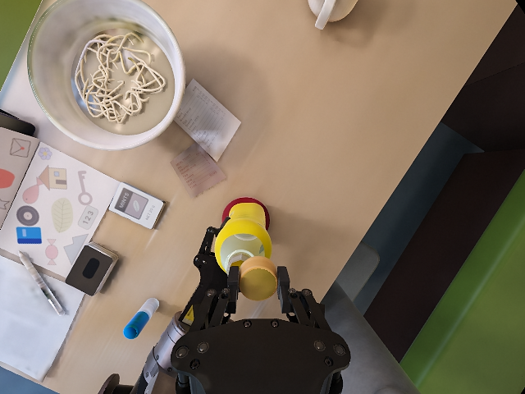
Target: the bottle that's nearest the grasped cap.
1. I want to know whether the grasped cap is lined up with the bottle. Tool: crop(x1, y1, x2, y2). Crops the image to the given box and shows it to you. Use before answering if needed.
crop(180, 210, 300, 330)
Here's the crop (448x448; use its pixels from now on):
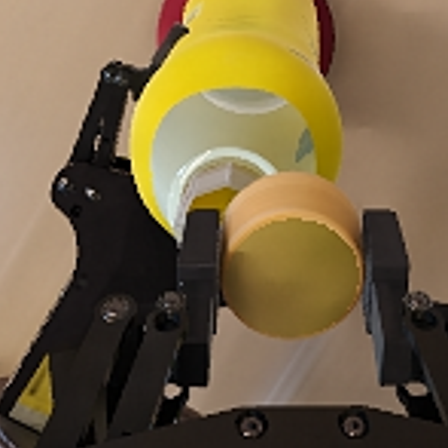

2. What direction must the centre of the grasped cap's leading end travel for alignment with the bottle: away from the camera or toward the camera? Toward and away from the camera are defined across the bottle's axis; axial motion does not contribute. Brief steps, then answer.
Leading end at [290, 234], bottle at [225, 231]
Gap along the axis ≈ 18.5 mm
Pushed straight on, it lands at [289, 199]
Its miss has a component of 33.7 px toward the camera
Scale that way ≈ 3.88 px/mm
Offset = 33.7 / 3.88 = 8.7 mm
Answer: away
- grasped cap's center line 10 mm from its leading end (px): [292, 260]
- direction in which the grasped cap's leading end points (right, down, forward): [-0.05, -0.23, 0.97]
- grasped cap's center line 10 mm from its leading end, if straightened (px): [291, 255]
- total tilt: 7°
